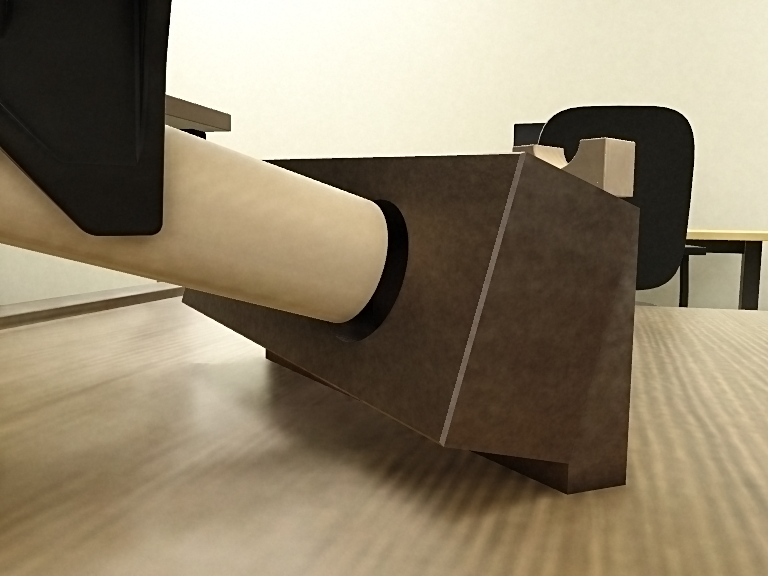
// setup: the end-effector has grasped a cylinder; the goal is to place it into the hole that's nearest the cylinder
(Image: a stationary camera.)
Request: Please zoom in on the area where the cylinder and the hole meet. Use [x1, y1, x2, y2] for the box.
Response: [150, 100, 500, 450]
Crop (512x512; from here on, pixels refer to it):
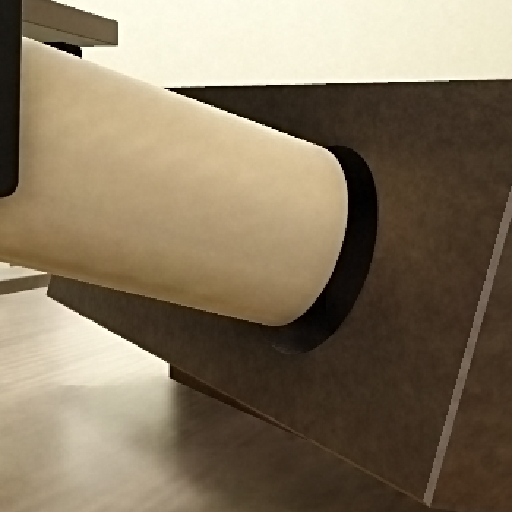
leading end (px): (292, 235)
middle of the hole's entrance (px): (310, 248)
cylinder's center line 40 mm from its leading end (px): (47, 161)
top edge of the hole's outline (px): (341, 145)
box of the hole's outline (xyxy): [252, 145, 377, 354]
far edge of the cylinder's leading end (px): (249, 223)
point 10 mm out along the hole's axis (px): (255, 232)
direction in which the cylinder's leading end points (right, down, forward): [0.79, 0.23, 0.56]
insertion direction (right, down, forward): [0.80, 0.23, 0.56]
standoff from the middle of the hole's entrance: 1 mm
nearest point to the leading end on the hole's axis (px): (305, 247)
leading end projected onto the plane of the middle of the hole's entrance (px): (296, 237)
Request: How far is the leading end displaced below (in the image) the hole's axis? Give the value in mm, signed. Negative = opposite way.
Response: -1
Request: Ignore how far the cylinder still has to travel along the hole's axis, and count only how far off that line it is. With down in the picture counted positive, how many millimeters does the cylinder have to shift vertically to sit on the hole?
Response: 1 mm
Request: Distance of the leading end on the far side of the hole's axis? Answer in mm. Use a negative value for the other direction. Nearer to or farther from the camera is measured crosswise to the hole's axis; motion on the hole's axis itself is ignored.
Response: +5
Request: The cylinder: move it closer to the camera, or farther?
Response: Closer
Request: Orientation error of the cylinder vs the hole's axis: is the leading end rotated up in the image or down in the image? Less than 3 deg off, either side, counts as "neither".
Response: neither
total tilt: 0 deg
